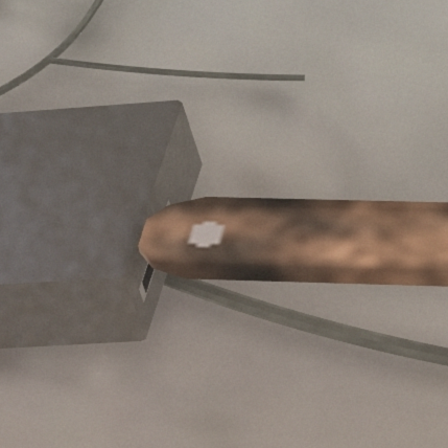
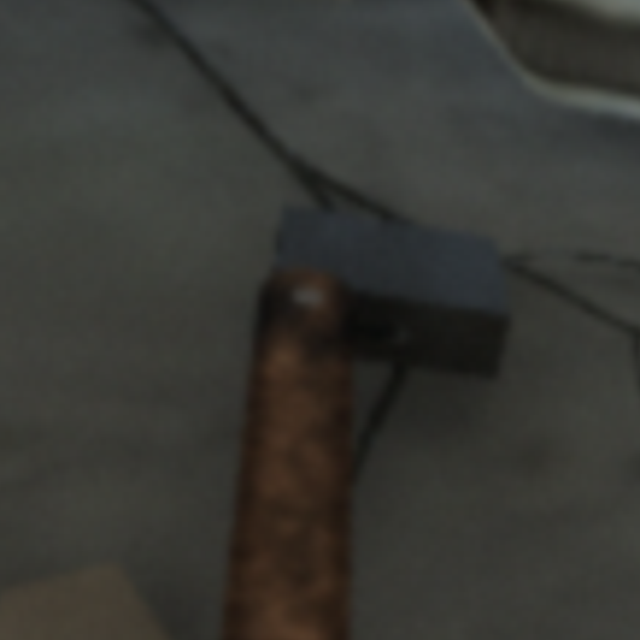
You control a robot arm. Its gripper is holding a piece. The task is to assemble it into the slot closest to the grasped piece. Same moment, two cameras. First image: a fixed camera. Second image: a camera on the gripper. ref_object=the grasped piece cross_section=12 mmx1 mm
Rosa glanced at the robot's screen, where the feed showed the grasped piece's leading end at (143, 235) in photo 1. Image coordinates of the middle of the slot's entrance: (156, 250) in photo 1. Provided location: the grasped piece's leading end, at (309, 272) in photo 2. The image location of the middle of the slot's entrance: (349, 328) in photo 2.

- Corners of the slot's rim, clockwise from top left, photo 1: (166, 208), (170, 219), (146, 293), (142, 282)
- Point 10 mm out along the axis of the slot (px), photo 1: (240, 245)
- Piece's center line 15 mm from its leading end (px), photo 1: (276, 239)
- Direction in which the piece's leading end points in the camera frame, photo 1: [-0.98, -0.04, 0.21]
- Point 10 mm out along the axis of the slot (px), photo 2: (349, 360)
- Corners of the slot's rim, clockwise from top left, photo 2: (302, 315), (398, 329), (396, 341), (300, 327)
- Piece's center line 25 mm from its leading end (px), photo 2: (301, 375)
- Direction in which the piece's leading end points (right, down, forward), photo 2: [-0.11, -0.57, 0.81]
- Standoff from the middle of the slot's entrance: 2.0 mm
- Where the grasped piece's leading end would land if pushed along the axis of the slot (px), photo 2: (309, 267)
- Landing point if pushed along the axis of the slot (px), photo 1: (125, 237)
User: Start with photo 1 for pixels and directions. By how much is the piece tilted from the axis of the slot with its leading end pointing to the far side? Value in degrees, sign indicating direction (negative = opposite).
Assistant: -4
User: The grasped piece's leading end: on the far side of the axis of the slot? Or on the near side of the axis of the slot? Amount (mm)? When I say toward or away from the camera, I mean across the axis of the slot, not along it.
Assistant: 9.8 mm to the near side
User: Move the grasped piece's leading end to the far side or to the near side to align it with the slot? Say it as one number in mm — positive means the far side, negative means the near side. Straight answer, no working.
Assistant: 9.8
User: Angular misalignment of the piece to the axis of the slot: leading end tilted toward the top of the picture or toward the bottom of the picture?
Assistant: Up
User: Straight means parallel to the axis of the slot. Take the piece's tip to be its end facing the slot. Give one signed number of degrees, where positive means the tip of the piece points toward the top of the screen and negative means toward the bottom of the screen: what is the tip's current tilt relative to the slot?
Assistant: 5
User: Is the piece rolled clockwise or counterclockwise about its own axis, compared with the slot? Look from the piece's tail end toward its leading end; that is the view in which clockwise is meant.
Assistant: Counterclockwise
